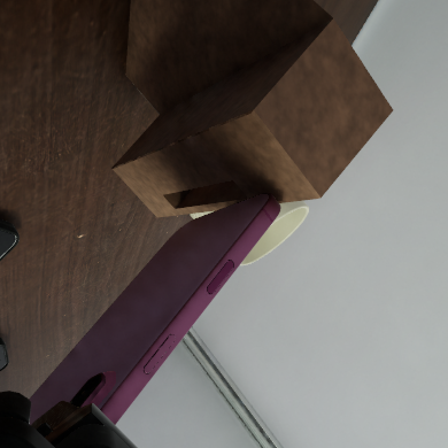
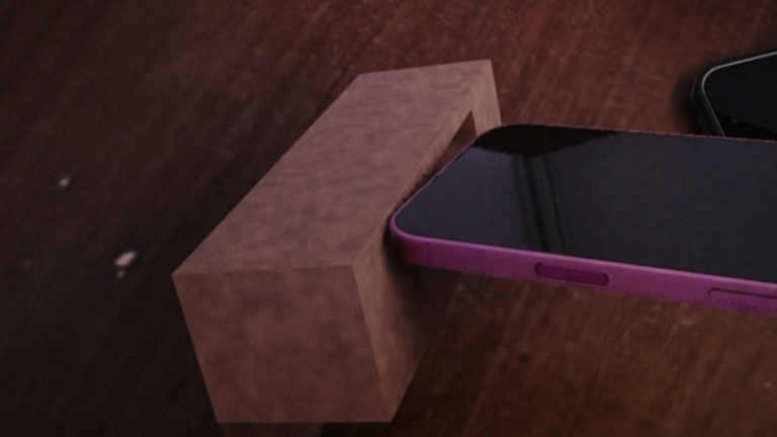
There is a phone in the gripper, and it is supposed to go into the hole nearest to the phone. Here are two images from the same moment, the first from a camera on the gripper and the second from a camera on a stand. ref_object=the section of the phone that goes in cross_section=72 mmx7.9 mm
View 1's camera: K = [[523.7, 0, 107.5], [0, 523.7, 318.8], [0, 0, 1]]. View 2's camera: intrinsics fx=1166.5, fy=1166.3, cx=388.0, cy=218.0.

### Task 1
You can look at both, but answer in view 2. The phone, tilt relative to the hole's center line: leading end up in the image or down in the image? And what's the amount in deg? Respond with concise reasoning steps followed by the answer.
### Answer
Leading end at (438, 183)
50 mm back along its center line: (615, 202)
If it were straight, that would be at (624, 169)
The difference has a component of 32.1 px down in the image
At about 3.96 px/mm, that's 32.1 / 3.96 = 8.1 mm
Its tail end leans asin(8.1 / 50) = 9° that way, so its leading end points up in the image
=> 9° up
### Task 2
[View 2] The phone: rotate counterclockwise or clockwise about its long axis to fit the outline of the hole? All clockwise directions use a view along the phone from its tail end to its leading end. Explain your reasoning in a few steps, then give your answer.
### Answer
Across its leading end, its midline runs from (436, 170) to (440, 196)
Matched to the hole, that would run from (437, 170) to (440, 196)
So it's rolled about 2° counterclockwise
=> clockwise
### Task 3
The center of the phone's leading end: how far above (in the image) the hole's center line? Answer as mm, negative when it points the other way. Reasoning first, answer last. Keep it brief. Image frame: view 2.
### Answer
Leading end at (438, 183), hole at (446, 171)
Gap along the axis ≈ 6.1 mm
Pushed straight in, it lands at (417, 185)
Its miss has a component of 11.8 px down in the image
Scale that way ≈ 3.53 px/mm
Offset = 11.8 / 3.53 = 3.3 mm
=> -3.3
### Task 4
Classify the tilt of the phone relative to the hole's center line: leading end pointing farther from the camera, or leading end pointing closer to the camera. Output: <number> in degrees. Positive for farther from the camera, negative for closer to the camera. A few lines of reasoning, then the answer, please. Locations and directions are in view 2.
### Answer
If it were straight, the phone would be seen about 73° from end-on
It's seen about 63° from end-on
Its tail end leans 73 - 63 = 10° closer to the camera, so its leading end points farther from the camera
=> 10
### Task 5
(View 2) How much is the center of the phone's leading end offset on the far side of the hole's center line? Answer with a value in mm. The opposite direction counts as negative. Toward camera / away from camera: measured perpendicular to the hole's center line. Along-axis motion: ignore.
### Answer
-28.2
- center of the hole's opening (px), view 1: (200, 196)
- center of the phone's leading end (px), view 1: (230, 212)
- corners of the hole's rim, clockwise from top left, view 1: (162, 195), (233, 180), (248, 198), (174, 209)
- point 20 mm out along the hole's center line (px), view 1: (176, 224)
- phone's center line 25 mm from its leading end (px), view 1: (201, 246)
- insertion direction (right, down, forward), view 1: [0.65, -0.75, 0.12]
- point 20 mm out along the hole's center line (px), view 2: (512, 165)
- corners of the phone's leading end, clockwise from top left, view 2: (384, 219), (482, 128), (485, 152), (388, 246)
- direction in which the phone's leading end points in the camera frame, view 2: [-0.86, -0.11, 0.50]
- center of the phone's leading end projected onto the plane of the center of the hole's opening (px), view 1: (238, 203)
